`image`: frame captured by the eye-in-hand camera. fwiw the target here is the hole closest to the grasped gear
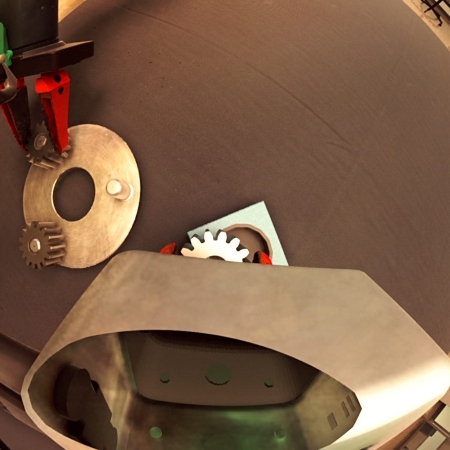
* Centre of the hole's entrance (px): (241, 255)
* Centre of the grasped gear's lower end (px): (213, 260)
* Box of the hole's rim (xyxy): [212, 227, 269, 283]
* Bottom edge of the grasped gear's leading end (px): (213, 291)
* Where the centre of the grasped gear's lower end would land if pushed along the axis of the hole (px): (211, 255)
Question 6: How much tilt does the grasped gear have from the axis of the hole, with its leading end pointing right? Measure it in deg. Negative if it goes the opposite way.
1
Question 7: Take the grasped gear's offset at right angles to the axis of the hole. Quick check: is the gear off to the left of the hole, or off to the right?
It's off to the left.
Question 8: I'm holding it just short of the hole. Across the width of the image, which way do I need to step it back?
To the right.
